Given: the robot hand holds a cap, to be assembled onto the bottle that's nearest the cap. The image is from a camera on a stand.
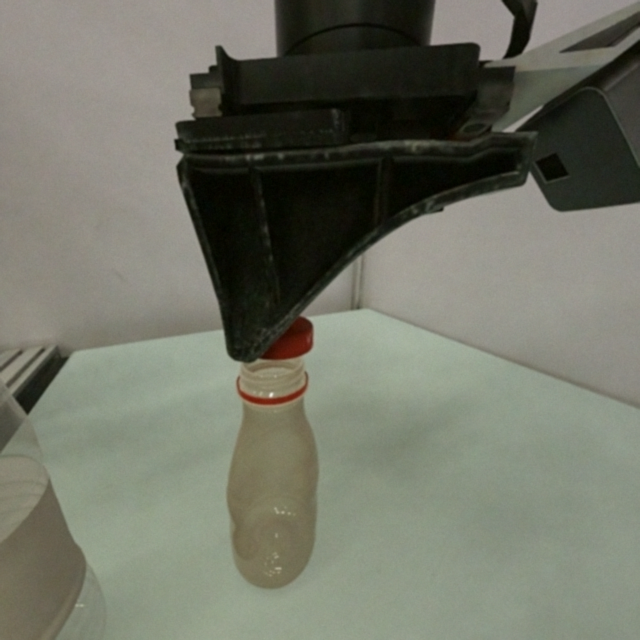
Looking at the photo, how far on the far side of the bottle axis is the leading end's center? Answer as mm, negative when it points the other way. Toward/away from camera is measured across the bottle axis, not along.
1
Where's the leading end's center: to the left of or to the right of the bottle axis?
right
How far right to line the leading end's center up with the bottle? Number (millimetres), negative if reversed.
-3
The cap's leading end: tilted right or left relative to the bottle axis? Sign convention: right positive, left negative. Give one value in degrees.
-1
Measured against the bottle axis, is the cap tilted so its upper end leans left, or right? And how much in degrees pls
1 degree right
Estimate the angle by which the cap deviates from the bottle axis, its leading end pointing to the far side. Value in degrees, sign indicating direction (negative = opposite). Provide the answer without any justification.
0
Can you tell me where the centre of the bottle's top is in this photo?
(272, 360)
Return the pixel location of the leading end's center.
(277, 343)
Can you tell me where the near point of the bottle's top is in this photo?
(272, 376)
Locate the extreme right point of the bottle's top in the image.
(303, 358)
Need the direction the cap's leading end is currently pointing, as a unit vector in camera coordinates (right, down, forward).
[-0.05, 0.95, 0.32]
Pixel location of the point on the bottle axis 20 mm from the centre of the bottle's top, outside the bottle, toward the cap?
(271, 326)
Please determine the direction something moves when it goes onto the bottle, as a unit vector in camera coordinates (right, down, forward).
[-0.03, 0.95, 0.31]
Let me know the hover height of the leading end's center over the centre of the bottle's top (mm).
10
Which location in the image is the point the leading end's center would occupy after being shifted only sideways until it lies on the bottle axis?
(272, 344)
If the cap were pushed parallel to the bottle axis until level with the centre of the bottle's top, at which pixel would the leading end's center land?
(277, 359)
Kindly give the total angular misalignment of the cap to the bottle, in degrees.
1
